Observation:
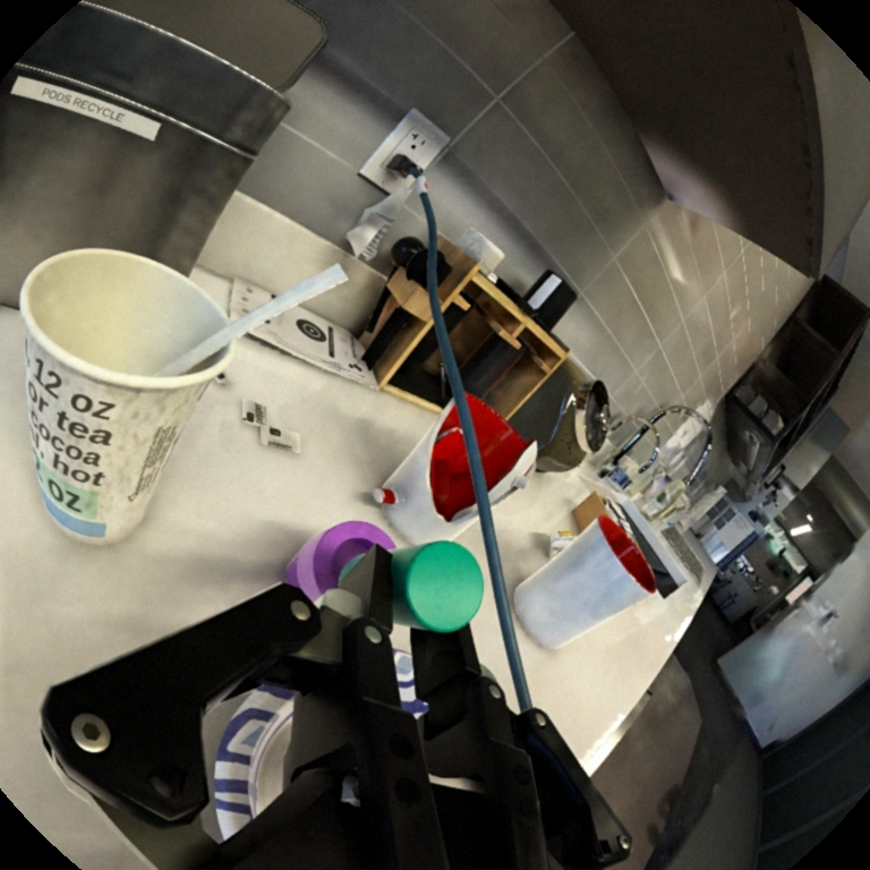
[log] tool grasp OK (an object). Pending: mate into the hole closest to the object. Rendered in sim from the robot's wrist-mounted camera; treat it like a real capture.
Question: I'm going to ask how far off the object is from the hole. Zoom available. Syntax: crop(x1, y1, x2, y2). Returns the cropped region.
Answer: crop(320, 480, 510, 670)
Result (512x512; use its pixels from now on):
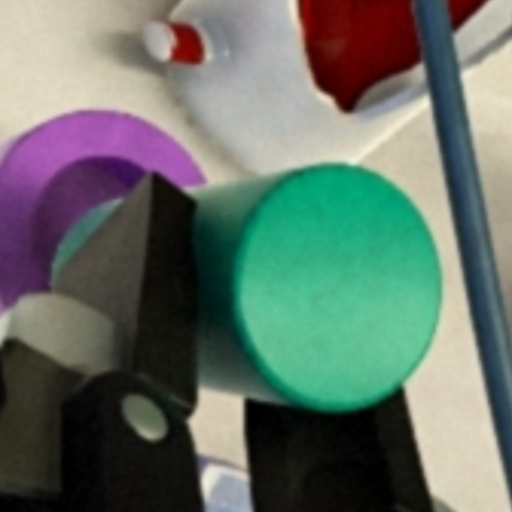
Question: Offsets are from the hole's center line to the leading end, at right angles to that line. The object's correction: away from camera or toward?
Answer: Away from the camera.
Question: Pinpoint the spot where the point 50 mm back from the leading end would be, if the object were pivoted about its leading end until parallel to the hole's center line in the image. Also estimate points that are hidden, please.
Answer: (293, 277)
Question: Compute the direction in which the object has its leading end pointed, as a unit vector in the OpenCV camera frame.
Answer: [-0.53, 0.33, 0.78]
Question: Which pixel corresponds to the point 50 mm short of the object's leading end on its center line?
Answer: (296, 287)
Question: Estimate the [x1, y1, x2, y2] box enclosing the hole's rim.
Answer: [29, 156, 181, 316]
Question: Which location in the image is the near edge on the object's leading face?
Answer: (49, 292)
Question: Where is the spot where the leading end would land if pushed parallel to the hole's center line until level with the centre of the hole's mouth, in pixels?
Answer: (87, 286)
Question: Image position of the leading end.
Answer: (133, 285)
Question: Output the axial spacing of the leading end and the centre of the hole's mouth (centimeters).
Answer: 2.14 cm
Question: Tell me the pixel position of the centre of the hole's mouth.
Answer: (107, 235)
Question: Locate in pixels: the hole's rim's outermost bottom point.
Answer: (116, 316)
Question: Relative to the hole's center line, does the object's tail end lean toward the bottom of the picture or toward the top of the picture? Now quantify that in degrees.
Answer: down, 1.4°
